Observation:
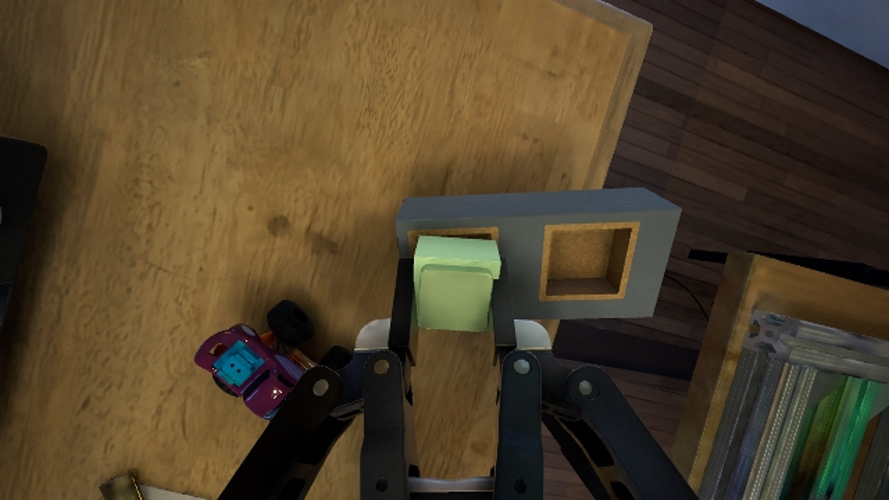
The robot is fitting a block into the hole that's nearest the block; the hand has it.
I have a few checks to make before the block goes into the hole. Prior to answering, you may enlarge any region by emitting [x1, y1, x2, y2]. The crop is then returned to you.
[370, 200, 520, 350]
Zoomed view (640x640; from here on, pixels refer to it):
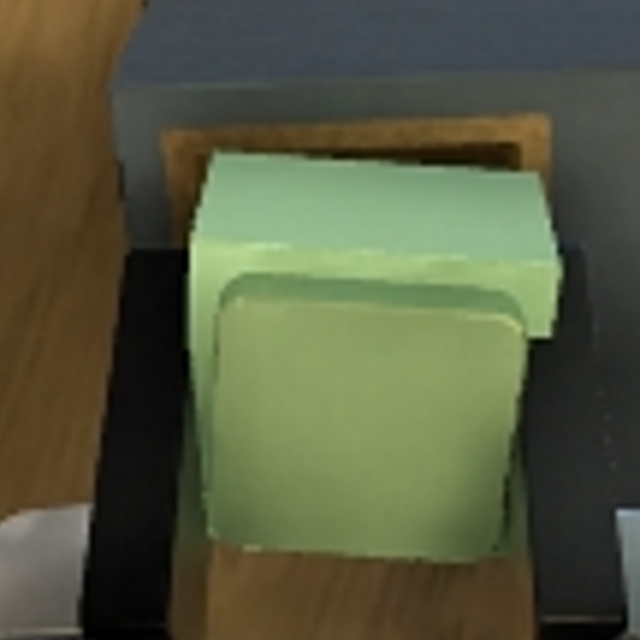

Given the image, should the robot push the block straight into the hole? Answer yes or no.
No. Twist the block 6.5° counterclockwise, as seen from its back end. Then slide it straight in.

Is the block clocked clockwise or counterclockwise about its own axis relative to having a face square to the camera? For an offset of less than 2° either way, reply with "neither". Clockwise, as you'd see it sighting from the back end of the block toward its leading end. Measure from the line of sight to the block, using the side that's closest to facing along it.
Clockwise

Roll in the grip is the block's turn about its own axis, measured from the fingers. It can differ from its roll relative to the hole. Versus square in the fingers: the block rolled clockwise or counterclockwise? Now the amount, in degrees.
5.8° clockwise

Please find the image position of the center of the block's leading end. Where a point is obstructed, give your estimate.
(364, 302)

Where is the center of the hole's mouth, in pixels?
(362, 290)

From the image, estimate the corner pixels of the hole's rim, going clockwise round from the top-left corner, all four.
(192, 154), (520, 142), (518, 415), (220, 423)

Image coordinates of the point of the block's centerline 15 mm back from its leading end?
(363, 382)

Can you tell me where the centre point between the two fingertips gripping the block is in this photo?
(356, 292)

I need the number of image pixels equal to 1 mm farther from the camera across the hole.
8.4

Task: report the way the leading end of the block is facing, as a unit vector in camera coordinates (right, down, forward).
[0.04, -0.44, 0.90]

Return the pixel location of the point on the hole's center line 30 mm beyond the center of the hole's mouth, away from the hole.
(359, 465)

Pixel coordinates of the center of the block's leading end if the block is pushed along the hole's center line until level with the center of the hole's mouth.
(365, 288)

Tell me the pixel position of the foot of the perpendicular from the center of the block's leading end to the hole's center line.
(362, 303)
